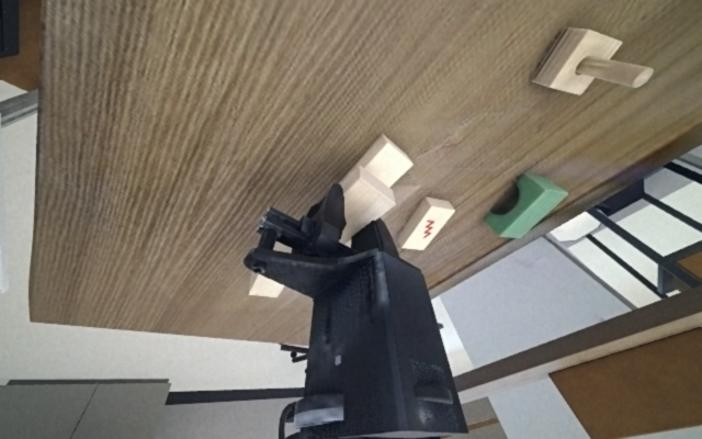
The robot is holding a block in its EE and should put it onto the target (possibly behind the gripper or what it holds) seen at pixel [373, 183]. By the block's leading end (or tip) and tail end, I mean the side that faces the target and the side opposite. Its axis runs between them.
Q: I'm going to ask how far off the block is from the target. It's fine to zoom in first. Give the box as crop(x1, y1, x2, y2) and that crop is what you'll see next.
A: crop(200, 40, 470, 310)
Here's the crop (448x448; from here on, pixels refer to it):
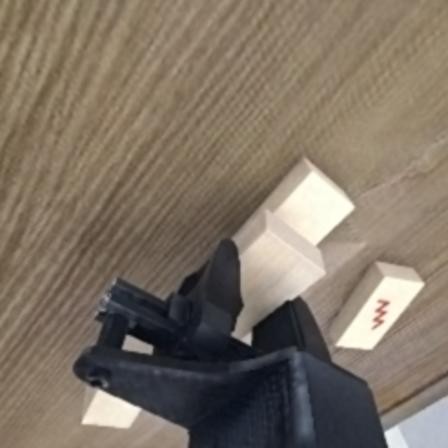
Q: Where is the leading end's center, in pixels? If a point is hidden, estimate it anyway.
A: [244, 275]
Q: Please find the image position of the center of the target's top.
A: [287, 238]
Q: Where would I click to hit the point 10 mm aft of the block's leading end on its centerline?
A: [244, 291]
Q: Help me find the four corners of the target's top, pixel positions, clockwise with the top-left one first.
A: [312, 170], [356, 207], [268, 291], [223, 267]
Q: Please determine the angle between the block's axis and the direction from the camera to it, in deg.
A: 41.0 degrees
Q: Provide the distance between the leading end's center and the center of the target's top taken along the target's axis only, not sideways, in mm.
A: 21.2 mm
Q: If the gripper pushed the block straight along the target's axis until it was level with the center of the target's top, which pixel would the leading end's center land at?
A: [237, 246]
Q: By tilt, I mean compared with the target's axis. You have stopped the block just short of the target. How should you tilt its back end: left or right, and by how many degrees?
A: Right, 9.2°
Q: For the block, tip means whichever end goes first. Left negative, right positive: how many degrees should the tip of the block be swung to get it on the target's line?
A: -9.2°
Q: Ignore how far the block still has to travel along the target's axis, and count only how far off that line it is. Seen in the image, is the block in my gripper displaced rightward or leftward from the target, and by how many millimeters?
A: Leftward, 23.5 mm
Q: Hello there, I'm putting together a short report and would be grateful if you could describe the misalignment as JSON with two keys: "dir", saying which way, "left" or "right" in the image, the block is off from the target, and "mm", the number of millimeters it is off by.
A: {"dir": "left", "mm": 23.5}
